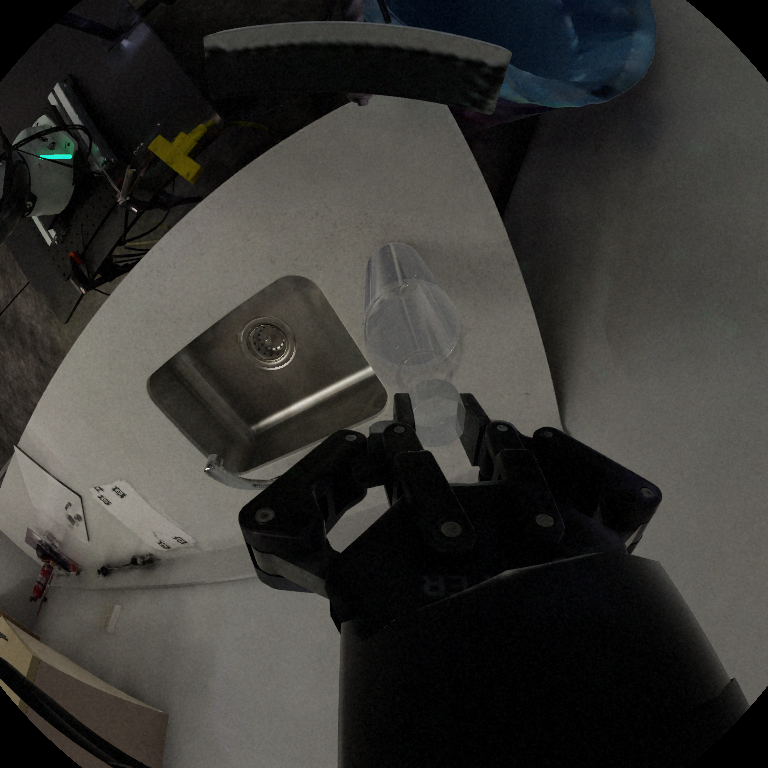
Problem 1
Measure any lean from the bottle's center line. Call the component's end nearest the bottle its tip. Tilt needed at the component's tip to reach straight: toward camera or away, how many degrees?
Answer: Toward, 3°

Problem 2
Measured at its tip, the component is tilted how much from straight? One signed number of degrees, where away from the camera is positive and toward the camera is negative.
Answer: +3°

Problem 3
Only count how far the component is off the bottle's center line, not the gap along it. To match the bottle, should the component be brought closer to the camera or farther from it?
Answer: Closer

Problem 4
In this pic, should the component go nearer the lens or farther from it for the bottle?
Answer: Nearer
